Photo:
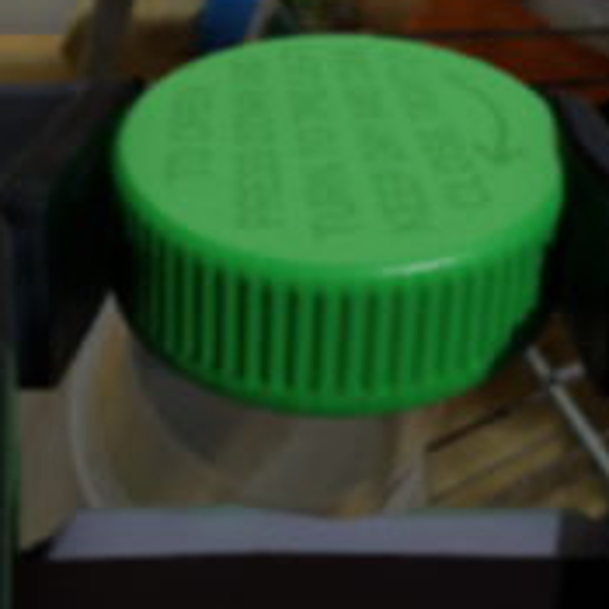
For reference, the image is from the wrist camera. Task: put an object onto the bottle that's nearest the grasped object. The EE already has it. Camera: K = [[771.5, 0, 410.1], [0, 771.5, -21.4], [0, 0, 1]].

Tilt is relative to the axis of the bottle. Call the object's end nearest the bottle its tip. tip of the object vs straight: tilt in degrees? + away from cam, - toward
-3°
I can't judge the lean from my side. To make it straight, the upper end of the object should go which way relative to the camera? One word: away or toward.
toward
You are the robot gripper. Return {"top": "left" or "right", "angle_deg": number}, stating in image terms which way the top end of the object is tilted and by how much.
{"top": "left", "angle_deg": 20}
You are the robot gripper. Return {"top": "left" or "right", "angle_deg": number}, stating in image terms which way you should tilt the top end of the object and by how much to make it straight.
{"top": "right", "angle_deg": 20}
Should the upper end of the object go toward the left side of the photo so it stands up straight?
No
